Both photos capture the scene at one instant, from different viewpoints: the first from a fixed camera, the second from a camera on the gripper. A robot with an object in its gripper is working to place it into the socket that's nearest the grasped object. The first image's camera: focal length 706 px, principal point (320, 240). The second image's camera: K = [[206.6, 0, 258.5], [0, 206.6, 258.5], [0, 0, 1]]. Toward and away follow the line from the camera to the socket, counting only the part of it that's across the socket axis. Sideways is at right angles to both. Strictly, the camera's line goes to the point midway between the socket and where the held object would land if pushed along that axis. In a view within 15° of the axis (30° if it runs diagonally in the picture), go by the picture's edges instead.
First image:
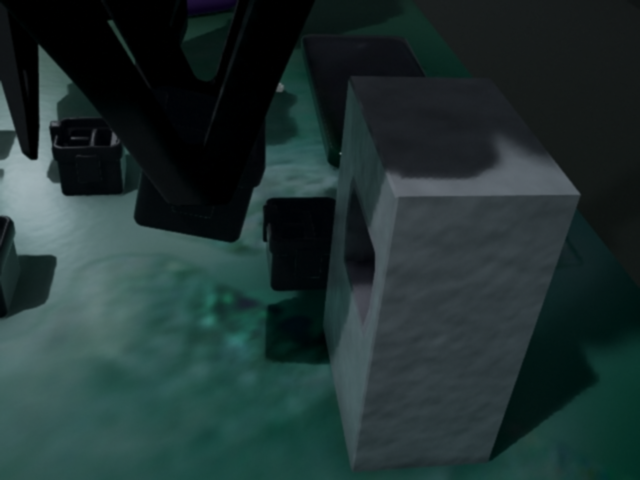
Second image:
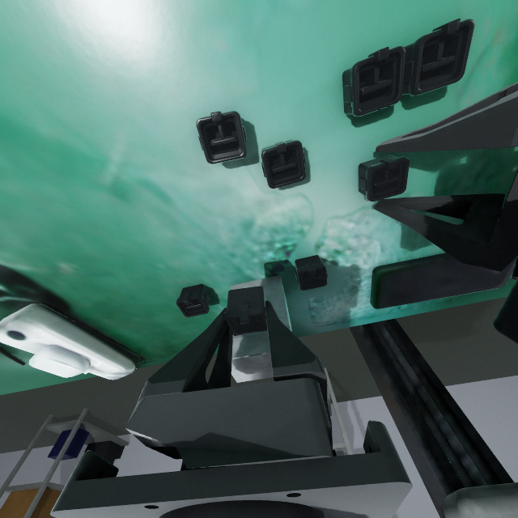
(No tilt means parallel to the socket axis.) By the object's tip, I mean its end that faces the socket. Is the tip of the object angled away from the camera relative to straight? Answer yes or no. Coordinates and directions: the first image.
yes

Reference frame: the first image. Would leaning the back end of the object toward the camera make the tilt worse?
Yes

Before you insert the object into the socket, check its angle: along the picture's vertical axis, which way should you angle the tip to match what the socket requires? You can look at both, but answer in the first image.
Up

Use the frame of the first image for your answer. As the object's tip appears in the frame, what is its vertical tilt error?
Tip tilted down

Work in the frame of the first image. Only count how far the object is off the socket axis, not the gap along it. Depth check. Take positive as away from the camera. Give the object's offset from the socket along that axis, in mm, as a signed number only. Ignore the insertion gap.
-3.0

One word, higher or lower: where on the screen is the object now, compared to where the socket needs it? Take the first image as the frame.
higher

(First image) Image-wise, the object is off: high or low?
High

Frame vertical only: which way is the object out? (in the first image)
Toward the top
